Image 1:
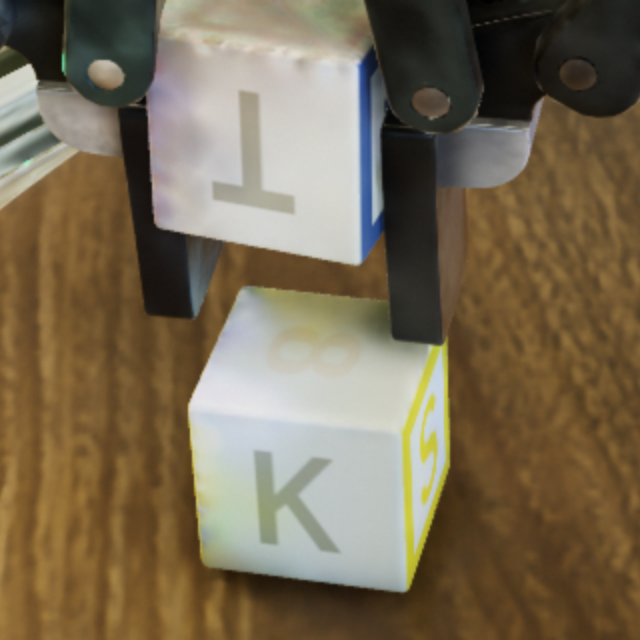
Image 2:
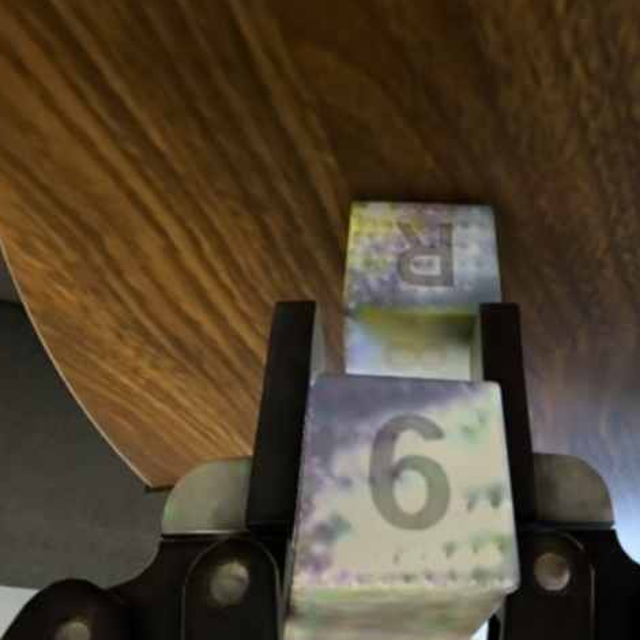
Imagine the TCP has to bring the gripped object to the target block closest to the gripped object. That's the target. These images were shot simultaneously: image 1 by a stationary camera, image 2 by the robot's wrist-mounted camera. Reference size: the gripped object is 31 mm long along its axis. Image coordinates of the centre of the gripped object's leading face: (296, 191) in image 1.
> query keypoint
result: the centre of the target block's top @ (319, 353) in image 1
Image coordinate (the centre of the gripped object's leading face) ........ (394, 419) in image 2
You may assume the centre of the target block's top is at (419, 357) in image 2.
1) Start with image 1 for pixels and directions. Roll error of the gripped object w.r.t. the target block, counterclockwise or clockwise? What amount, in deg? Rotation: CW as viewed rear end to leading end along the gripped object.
8° clockwise
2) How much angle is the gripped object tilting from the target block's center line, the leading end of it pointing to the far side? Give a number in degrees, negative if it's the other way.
0
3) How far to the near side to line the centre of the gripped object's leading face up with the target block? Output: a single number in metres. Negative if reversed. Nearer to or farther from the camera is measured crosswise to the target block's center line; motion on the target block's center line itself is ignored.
0.011
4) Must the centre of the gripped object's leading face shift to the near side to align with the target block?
Yes
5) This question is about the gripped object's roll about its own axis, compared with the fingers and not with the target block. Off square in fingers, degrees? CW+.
+9°
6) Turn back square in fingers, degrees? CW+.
-9°
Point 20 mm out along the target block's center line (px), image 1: (313, 230)
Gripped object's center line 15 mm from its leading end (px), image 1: (293, 96)
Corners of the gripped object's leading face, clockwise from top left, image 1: (236, 117), (437, 154), (360, 271), (151, 230)
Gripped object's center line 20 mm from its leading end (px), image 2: (393, 541)
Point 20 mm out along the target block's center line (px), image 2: (420, 452)
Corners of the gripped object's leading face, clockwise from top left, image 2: (311, 367), (501, 379), (460, 460), (299, 454)
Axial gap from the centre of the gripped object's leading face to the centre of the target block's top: 0.019 m
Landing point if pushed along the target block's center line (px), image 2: (396, 326)
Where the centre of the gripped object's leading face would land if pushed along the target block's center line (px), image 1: (302, 306)
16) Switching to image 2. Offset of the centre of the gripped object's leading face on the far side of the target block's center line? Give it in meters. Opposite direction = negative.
-0.011
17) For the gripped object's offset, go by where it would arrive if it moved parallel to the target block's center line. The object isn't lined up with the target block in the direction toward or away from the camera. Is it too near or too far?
Too near
